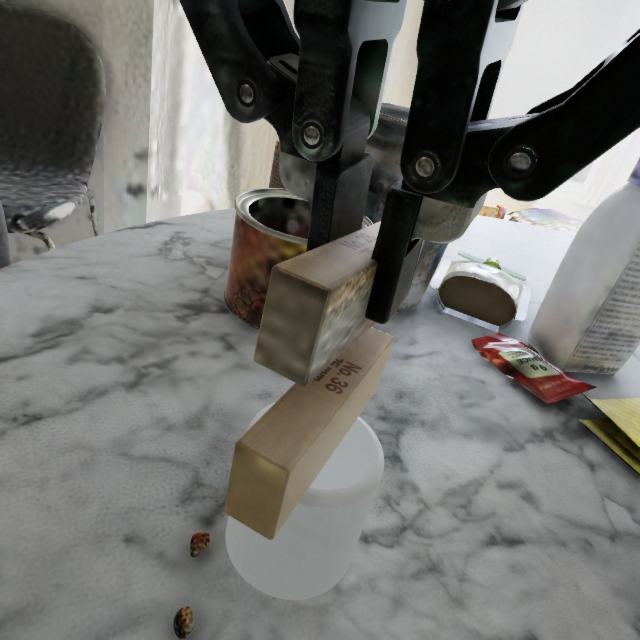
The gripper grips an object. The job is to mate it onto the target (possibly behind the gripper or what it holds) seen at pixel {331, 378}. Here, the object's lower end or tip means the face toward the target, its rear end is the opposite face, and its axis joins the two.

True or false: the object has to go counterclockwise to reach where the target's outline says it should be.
True.

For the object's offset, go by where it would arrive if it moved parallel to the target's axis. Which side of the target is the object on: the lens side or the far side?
the far side

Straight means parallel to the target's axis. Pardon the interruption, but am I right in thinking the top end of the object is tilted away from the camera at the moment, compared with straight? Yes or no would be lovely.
Yes

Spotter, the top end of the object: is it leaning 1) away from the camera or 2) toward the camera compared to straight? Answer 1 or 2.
1

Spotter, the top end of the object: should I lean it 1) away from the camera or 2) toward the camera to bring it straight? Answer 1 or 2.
2
